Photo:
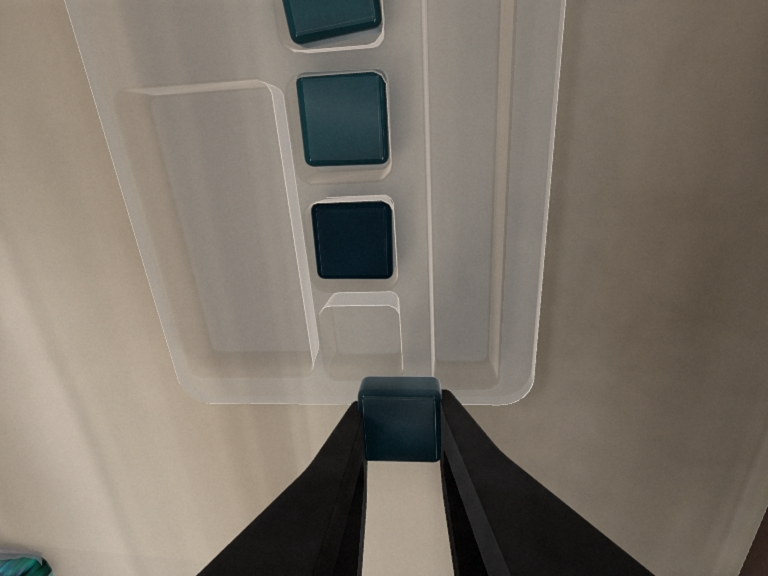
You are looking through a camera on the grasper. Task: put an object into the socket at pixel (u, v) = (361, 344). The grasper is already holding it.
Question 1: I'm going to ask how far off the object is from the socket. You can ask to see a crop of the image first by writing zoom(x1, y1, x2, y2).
zoom(300, 270, 550, 520)
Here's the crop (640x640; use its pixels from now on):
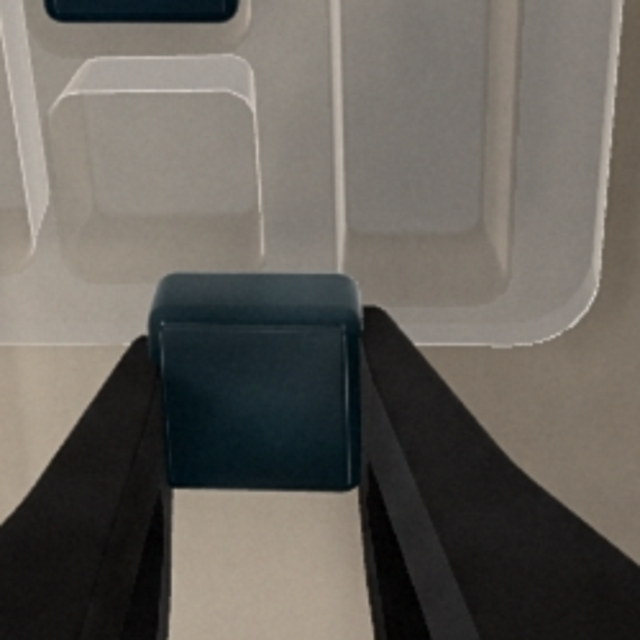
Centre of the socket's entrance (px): (156, 191)
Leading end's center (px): (260, 352)
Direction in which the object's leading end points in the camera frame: [0.09, -0.30, 0.95]
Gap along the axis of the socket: 8.4 mm
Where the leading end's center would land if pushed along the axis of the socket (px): (264, 303)
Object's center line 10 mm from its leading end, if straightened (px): (254, 420)
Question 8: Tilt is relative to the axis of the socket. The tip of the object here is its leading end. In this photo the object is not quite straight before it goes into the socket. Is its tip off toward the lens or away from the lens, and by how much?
Away from the lens, 6°
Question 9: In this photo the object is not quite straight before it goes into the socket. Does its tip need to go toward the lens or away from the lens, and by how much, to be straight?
Toward the lens, 6°
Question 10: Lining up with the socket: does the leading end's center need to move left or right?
Left
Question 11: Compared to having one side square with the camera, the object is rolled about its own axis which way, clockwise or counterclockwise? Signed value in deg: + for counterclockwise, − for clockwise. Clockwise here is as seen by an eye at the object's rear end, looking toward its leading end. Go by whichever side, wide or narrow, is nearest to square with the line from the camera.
6
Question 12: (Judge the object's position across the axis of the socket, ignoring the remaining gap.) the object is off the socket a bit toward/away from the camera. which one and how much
away, 11.8 mm
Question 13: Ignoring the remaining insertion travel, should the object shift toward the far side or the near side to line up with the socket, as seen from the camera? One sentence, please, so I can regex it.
It should shift toward the near side.
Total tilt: 6°
